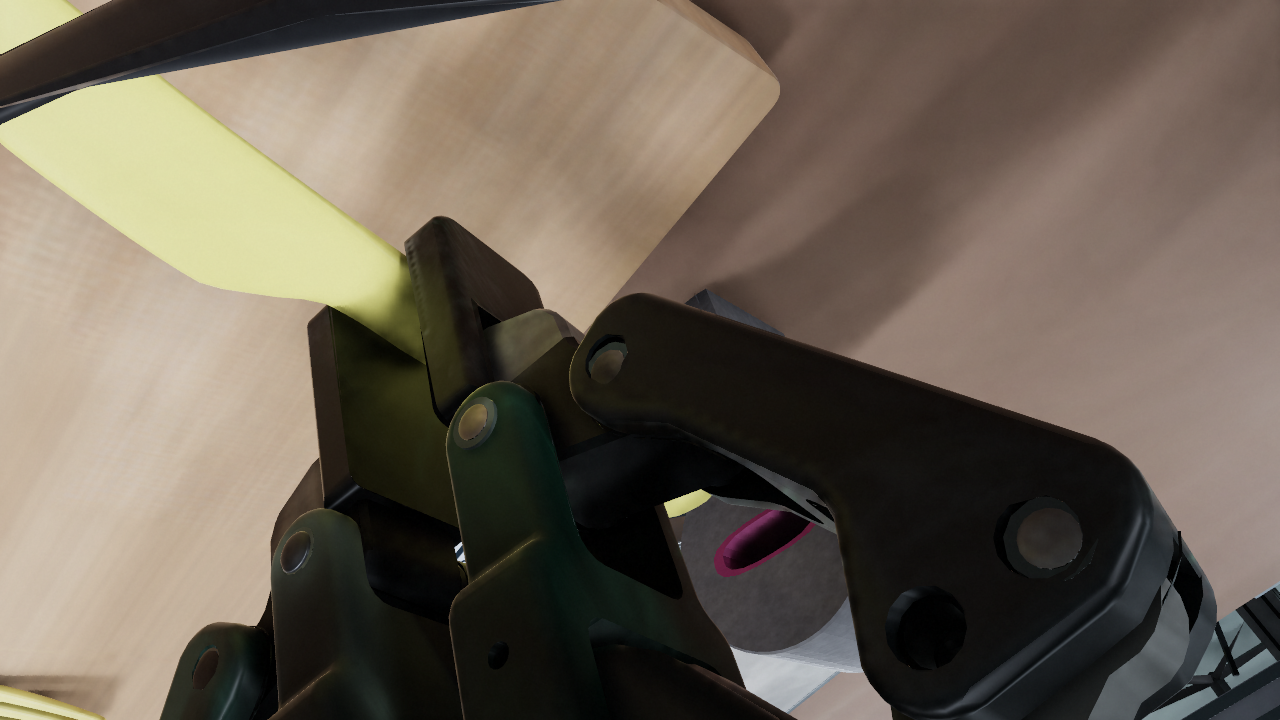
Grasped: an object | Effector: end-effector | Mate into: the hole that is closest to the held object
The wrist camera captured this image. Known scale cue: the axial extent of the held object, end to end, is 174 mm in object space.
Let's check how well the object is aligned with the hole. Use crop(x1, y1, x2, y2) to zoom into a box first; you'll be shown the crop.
crop(630, 410, 860, 640)
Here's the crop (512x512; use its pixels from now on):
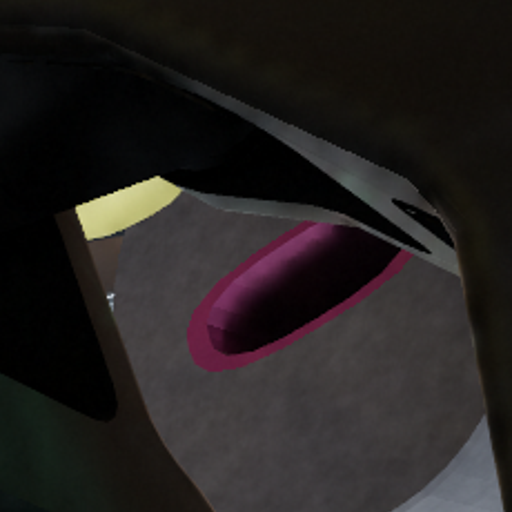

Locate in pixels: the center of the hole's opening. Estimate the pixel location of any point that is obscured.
(304, 277)

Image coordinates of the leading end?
(141, 209)

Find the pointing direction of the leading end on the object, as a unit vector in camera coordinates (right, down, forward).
[0.55, 0.46, 0.70]

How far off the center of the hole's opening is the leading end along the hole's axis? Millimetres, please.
22.2 mm

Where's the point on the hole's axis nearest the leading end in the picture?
(163, 229)

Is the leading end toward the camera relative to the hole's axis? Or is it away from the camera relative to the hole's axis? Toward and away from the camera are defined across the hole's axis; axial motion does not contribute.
away

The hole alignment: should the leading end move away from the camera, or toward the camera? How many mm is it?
toward, 3.4 mm

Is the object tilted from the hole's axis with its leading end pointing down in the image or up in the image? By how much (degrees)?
down, 10 degrees

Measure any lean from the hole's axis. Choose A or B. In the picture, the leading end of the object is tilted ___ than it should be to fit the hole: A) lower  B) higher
A

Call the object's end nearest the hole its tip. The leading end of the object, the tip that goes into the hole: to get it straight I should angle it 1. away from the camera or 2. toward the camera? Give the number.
2

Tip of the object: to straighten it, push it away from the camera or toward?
Toward
